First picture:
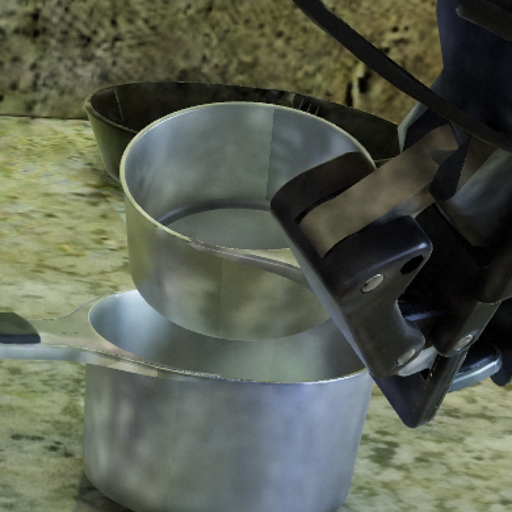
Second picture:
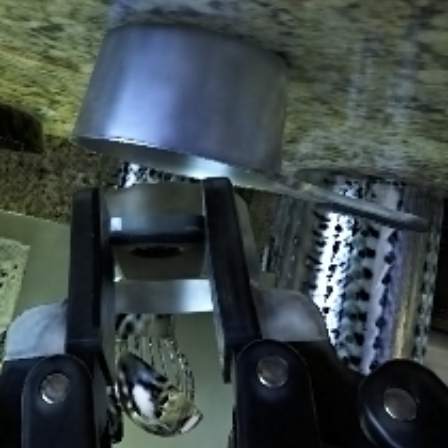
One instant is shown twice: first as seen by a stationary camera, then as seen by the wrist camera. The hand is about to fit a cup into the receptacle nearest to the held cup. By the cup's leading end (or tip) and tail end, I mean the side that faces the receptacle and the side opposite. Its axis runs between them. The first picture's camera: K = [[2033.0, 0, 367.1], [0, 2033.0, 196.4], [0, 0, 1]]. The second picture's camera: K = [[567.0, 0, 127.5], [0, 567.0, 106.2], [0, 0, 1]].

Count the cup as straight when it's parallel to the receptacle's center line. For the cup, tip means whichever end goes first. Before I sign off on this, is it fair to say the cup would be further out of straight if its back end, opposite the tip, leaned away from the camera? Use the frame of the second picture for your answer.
No
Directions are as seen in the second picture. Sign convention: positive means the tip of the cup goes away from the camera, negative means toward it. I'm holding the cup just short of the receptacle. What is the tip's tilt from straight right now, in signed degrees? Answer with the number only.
18
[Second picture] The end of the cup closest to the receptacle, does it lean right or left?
It leans left.
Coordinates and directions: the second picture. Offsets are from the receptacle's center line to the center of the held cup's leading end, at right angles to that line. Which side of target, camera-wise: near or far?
Near.
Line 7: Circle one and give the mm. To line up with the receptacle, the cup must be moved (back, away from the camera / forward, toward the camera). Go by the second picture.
Back, away from the camera, 1.0 mm
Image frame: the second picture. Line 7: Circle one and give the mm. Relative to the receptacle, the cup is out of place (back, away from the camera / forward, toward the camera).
Forward, toward the camera, 1.0 mm
